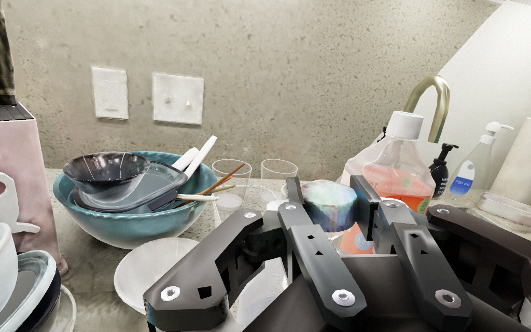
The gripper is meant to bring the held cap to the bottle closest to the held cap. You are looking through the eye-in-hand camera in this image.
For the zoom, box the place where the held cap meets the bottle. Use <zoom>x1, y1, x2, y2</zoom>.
<zoom>290, 170, 390, 270</zoom>
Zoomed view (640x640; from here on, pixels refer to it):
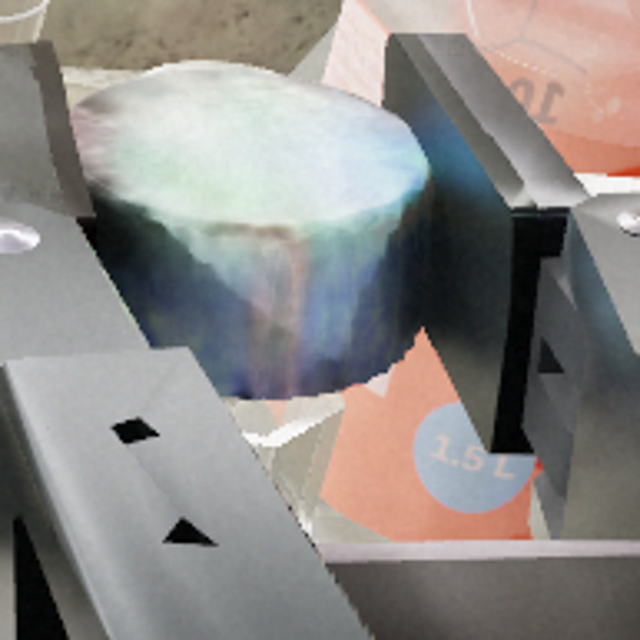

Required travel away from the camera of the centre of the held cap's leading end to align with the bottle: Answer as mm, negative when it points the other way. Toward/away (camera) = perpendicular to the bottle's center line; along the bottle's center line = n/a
-1.8

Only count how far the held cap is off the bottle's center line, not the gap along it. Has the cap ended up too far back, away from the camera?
Yes

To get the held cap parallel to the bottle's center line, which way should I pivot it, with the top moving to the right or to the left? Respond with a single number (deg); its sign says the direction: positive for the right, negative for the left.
+10

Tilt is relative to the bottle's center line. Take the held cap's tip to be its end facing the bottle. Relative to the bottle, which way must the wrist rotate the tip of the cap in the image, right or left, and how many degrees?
Left, 10 degrees

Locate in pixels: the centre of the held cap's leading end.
(229, 298)

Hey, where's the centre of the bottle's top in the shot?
(192, 350)

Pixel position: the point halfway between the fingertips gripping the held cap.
(212, 134)

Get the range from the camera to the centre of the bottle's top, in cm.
16.9 cm

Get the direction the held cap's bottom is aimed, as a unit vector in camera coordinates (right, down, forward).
[0.02, 0.94, 0.35]

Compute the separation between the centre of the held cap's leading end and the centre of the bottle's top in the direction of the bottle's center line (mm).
5.3

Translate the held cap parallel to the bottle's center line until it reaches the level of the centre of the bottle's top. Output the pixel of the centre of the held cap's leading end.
(217, 346)
